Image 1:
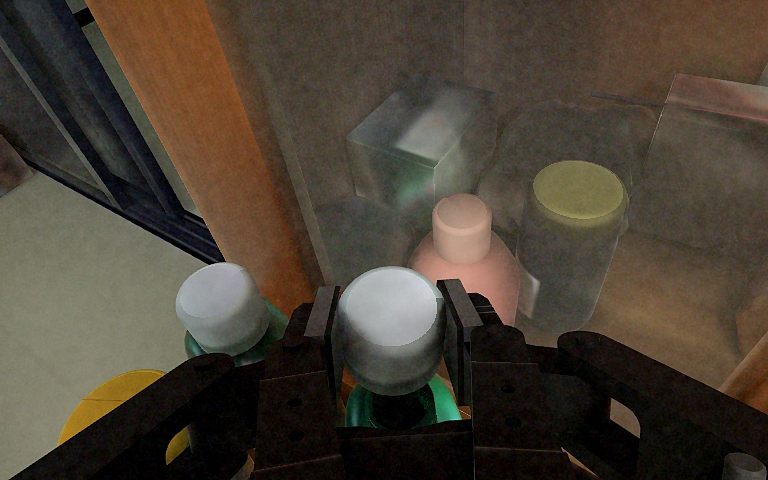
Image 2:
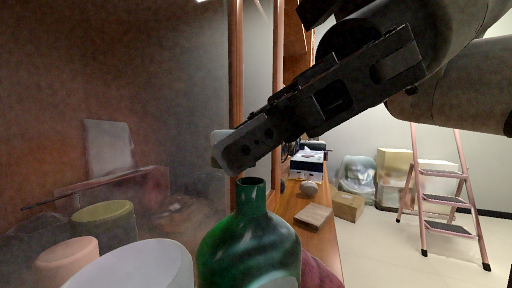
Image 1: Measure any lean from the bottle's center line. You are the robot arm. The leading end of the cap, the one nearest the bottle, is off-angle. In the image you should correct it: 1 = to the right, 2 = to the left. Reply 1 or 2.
1
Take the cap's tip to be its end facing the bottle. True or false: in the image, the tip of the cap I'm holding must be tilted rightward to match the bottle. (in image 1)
True
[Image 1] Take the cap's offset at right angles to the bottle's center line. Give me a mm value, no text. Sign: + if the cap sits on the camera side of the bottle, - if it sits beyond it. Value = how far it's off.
-12.1
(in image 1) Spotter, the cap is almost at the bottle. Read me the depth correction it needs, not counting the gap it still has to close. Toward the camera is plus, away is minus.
+12.1 mm
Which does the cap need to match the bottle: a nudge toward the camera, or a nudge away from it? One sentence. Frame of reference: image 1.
It needs a nudge toward the camera.
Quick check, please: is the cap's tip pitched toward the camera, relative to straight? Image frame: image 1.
No
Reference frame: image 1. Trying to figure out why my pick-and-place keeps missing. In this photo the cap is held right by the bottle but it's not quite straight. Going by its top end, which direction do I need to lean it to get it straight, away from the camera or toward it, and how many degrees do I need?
Away from the camera, 2°
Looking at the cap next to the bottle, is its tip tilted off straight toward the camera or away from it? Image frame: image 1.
Its tip is tilted off away from the camera.
